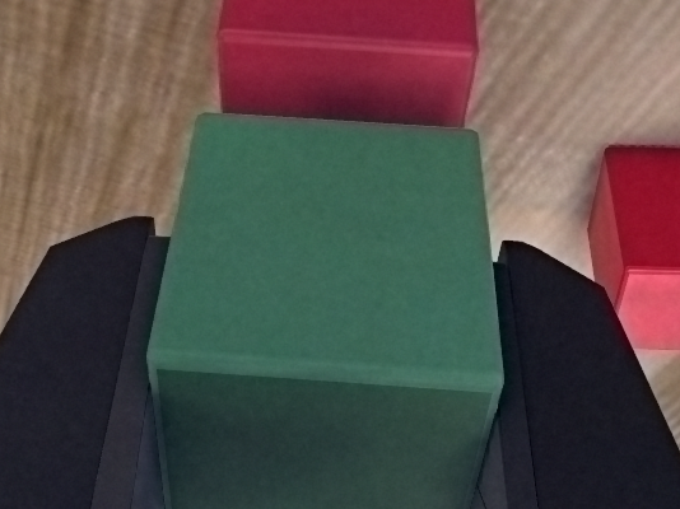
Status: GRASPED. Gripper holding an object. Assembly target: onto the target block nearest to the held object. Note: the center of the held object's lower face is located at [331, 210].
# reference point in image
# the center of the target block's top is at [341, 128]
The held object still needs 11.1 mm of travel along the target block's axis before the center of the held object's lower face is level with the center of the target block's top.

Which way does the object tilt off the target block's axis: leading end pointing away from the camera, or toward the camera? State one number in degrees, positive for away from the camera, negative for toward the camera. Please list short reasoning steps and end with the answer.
If it were straight, the object would be seen about 55° from end-on
It's seen about 49° from end-on
Its back end leans 55 - 49 = 6° toward the camera, so its leading end points away from the camera
Final answer: 6
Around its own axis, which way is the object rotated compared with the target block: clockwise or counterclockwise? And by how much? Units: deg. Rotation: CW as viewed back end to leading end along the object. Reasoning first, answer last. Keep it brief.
Across its leading end, its midline runs from [200, 202] to [463, 219]
Matched to the target block, that would run from [200, 202] to [463, 219]
So it's rolled about 0°
Final answer: 0 degrees
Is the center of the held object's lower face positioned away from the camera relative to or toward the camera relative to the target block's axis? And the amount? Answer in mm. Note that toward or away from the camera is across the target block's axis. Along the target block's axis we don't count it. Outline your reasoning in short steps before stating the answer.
Leading end at [331, 210], target block at [341, 128]
Gap along the axis ≈ 11.1 mm
Pushed straight on, it lands at [336, 133]
Its miss has a component of 4.7 px away from the camera
Scale that way ≈ 5.36 px/mm
Offset = 4.7 / 5.36 = 0.9 mm
Final answer: 0.9 mm away
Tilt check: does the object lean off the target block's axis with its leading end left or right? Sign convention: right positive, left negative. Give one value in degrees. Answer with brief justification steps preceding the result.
Leading end at [331, 210]
20 mm back along its center line: [323, 368]
If it were straight, that would be at [320, 380]
The difference has a component of 1.5 px right
At about 10.31 px/mm, that's 1.5 / 10.31 = 0.1 mm
Its back end leans asin(0.1 / 20) = 0° that way
Final answer: 0
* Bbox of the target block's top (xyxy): [213, 34, 482, 209]
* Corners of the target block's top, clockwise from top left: [213, 34], [482, 51], [450, 209], [223, 193]
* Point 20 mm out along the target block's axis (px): [332, 276]
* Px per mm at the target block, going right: 8.5
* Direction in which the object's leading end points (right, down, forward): [0.06, -0.62, 0.78]
